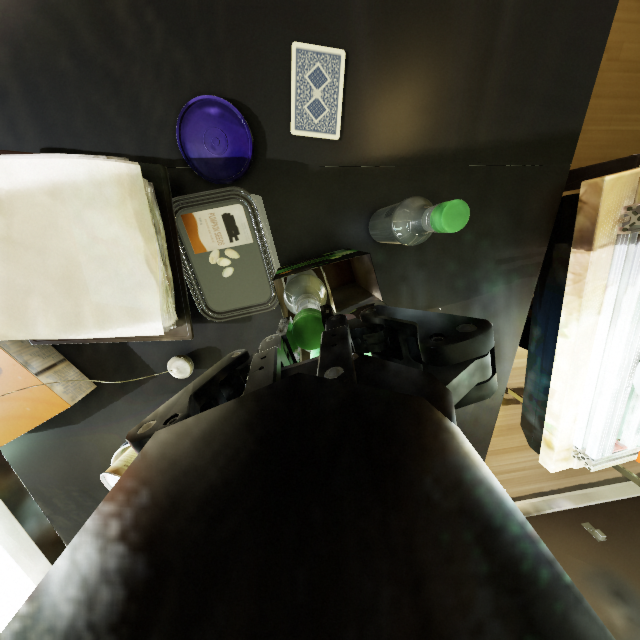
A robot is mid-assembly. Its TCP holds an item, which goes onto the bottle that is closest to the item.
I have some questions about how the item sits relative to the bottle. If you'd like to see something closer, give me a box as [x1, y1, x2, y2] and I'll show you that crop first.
[250, 260, 350, 360]
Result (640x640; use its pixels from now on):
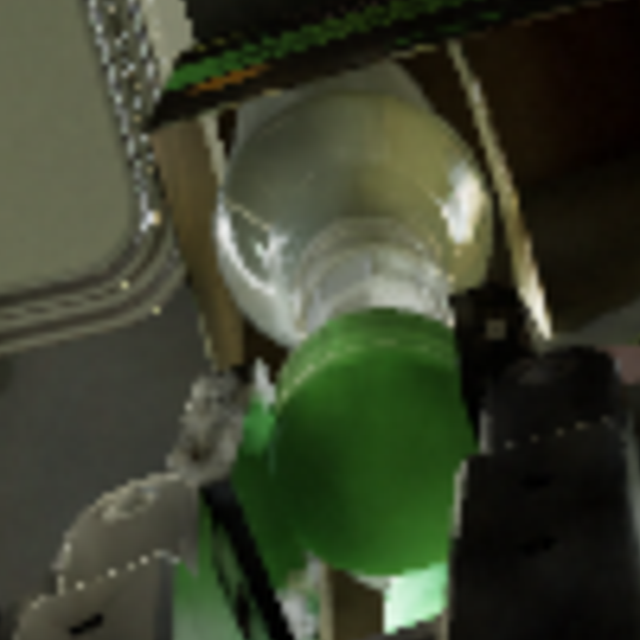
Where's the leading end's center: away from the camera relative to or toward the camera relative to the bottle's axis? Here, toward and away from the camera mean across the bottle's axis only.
toward
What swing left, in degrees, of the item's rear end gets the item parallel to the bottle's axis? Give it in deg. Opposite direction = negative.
-3
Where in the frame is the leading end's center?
(384, 410)
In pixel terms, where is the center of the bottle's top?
(380, 345)
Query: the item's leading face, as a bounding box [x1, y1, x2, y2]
[274, 306, 493, 509]
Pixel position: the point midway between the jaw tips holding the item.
(386, 404)
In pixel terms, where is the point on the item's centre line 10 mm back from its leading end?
(385, 444)
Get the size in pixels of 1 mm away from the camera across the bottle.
6.8
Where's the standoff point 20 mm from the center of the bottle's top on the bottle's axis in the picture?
(391, 394)
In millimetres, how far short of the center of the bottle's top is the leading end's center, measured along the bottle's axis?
Hard to tell at this size: roughly 32 to 53 mm. A closer look would settle it.
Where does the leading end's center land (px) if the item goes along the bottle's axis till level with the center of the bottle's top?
(364, 316)
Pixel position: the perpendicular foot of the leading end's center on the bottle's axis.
(403, 445)
